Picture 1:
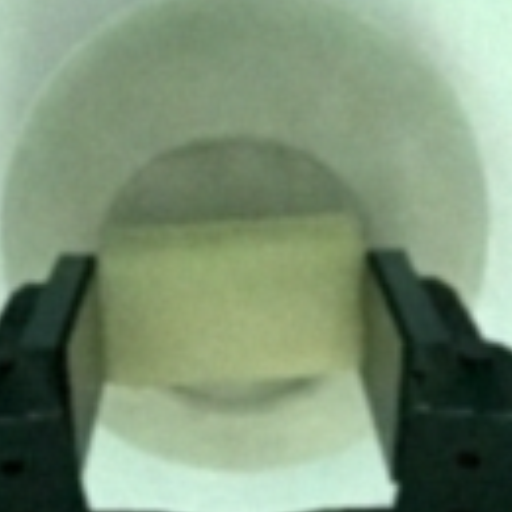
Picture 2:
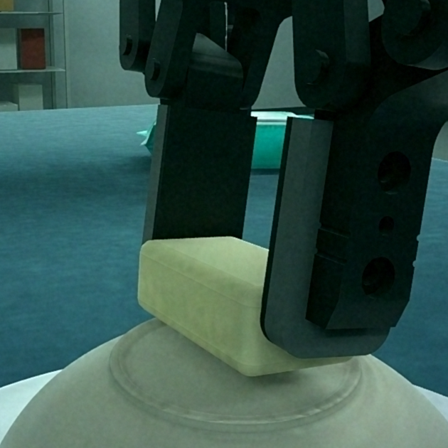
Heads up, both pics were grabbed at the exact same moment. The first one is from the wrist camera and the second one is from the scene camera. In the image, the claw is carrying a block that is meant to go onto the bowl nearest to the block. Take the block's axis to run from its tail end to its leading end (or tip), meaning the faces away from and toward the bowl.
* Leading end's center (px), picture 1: (231, 285)
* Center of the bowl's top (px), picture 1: (234, 277)
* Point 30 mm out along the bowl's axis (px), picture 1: (224, 323)
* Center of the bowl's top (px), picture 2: (234, 358)
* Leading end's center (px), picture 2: (236, 333)
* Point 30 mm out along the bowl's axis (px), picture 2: (236, 212)
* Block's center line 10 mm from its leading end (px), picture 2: (239, 284)
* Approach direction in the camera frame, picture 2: [0.00, 0.98, 0.21]
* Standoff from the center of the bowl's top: 5.3 mm
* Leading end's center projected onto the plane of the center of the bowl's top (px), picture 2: (235, 358)
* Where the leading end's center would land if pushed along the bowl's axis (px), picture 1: (232, 278)
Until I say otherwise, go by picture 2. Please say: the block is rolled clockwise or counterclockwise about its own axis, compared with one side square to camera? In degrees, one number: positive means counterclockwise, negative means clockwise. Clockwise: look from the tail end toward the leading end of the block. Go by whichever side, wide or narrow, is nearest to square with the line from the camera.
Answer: +35
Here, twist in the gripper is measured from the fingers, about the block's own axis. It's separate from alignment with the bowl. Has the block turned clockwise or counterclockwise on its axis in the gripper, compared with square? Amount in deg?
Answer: 3° counterclockwise
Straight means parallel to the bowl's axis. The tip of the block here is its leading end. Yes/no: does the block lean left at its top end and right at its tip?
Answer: no
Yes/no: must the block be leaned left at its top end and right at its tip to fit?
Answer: yes
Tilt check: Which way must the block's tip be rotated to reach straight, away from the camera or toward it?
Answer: The tip must be rotated 6° away from the camera.
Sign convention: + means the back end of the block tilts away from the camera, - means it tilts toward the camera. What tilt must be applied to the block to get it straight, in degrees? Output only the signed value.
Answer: -6
